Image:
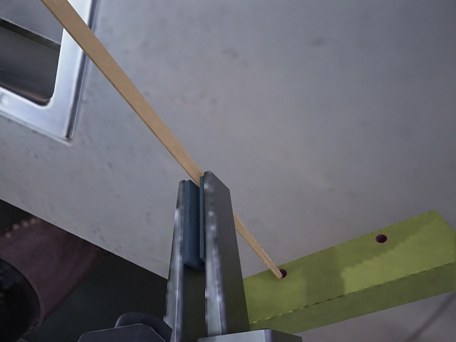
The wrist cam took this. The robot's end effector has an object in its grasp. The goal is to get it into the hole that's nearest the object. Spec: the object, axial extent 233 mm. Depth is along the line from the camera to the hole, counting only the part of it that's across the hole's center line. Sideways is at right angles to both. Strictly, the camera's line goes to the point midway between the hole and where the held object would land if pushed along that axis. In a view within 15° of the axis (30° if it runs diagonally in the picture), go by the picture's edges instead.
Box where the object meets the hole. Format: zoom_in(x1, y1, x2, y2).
zoom_in(230, 220, 330, 320)
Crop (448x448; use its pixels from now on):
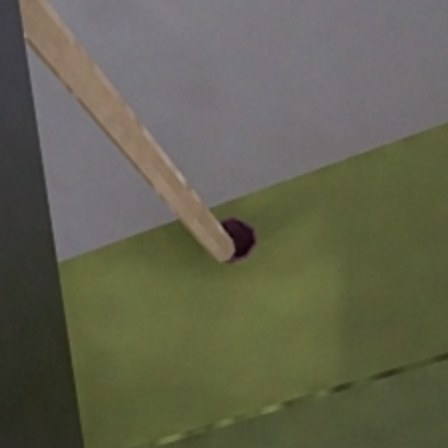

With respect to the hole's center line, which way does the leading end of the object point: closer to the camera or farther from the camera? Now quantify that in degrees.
Farther, 8.9°

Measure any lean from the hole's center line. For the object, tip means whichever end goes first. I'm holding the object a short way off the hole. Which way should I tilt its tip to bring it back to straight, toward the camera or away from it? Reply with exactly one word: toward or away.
toward

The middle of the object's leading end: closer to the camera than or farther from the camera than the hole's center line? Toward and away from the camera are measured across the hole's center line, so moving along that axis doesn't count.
Closer

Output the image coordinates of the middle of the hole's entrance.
[235, 238]

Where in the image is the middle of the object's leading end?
[222, 246]

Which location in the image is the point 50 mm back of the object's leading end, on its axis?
[100, 98]

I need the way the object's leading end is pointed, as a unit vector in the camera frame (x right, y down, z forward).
[0.47, 0.67, 0.58]

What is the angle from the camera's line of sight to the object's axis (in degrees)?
32.4°

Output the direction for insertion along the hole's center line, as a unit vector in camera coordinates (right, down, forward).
[0.53, 0.72, 0.44]

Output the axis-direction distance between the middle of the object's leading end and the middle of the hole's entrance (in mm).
1.4 mm

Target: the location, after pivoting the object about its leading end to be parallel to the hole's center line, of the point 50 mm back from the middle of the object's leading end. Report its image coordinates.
[78, 69]

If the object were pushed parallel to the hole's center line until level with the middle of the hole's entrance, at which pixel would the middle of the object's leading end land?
[225, 251]
